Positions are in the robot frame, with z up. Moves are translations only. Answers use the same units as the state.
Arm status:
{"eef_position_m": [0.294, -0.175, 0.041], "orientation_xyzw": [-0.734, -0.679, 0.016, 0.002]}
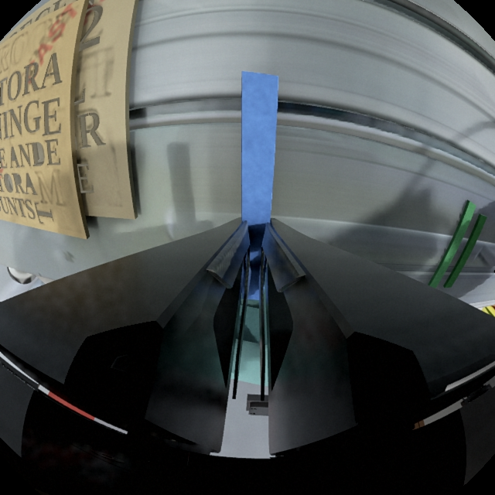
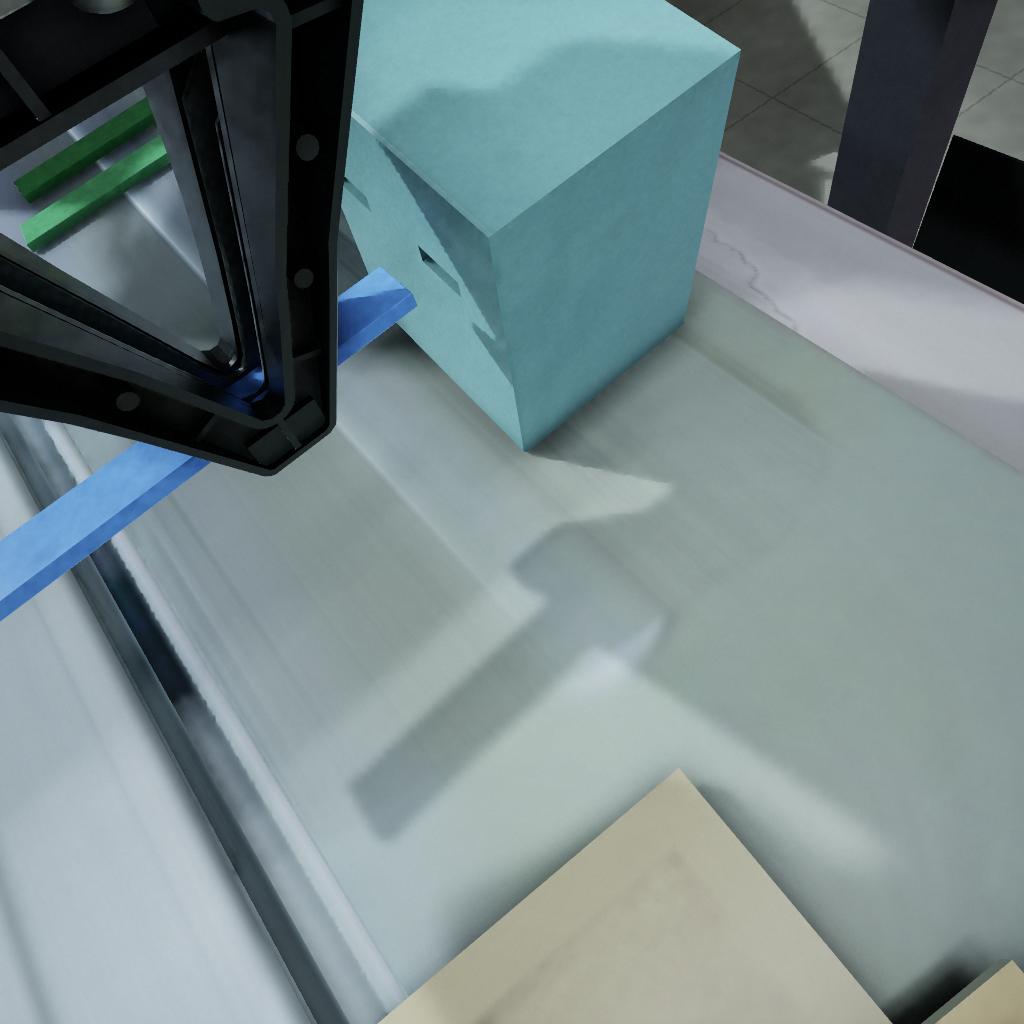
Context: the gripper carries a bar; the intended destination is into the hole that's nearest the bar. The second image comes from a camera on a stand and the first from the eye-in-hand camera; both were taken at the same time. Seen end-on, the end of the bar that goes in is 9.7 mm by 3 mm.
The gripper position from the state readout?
[0.294, -0.175, 0.041]
